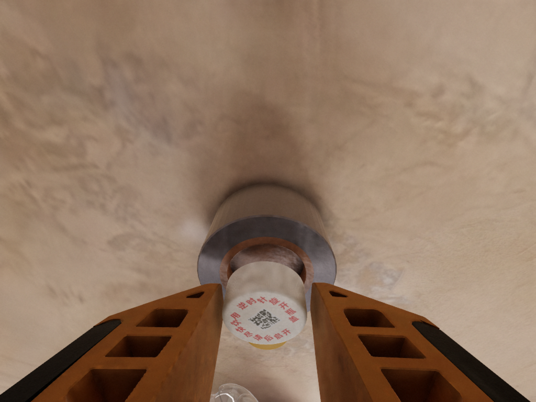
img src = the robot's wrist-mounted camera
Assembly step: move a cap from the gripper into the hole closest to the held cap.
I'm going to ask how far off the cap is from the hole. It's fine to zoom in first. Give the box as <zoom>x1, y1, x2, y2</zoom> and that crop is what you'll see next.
<zoom>190, 230, 320, 360</zoom>
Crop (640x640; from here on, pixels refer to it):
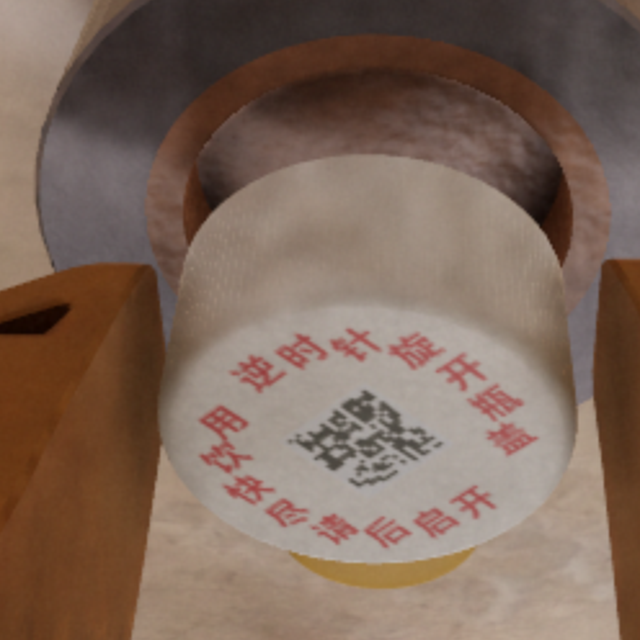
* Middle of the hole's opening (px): (377, 226)
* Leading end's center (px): (372, 298)
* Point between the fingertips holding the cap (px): (370, 324)
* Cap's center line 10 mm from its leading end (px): (367, 407)
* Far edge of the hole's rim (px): (373, 363)
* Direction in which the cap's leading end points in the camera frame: [0.03, -0.47, 0.88]
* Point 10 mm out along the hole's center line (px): (374, 315)
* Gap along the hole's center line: 0.010 m
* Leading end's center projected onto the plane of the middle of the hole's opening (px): (375, 212)
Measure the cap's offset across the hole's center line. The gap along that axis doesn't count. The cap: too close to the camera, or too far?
Too close
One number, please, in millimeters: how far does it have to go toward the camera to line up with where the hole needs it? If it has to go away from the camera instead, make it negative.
-2 mm
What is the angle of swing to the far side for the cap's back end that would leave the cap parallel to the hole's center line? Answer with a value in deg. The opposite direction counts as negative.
-2
